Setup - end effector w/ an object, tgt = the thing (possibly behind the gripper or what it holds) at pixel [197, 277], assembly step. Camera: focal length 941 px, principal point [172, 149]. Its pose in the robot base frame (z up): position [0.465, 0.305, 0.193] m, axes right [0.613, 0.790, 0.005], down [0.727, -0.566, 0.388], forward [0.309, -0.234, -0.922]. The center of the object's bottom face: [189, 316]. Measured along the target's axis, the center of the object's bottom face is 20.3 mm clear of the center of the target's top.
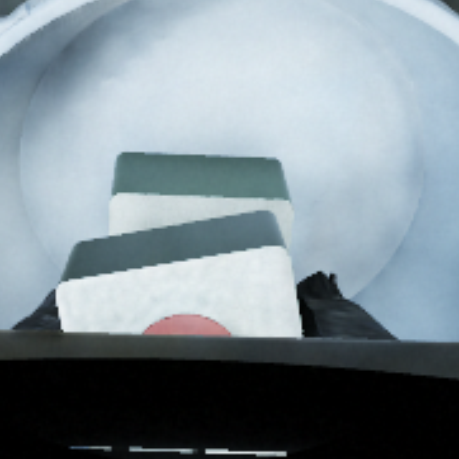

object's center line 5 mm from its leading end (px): [189, 327]
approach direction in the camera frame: [0.00, -0.39, 0.92]
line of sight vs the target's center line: 31 deg
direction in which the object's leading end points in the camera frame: [0.01, -0.21, 0.98]
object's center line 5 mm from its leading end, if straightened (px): [189, 332]
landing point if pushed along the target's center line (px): [186, 261]
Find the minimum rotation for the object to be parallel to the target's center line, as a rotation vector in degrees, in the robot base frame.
[6, 9, 0]
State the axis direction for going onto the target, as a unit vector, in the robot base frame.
[0.00, 0.00, -1.00]
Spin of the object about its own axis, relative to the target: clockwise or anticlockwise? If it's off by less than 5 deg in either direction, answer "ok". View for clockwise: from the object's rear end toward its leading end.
anticlockwise
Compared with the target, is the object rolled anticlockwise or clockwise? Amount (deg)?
13 deg anticlockwise
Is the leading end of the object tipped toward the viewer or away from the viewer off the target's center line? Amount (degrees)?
11 deg away
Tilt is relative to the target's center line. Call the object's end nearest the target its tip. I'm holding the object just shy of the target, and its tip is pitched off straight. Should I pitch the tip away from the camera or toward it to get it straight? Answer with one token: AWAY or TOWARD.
TOWARD
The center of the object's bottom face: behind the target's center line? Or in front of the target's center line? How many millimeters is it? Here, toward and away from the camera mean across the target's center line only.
3.8 mm in front
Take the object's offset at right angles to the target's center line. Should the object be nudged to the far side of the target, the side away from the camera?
Yes
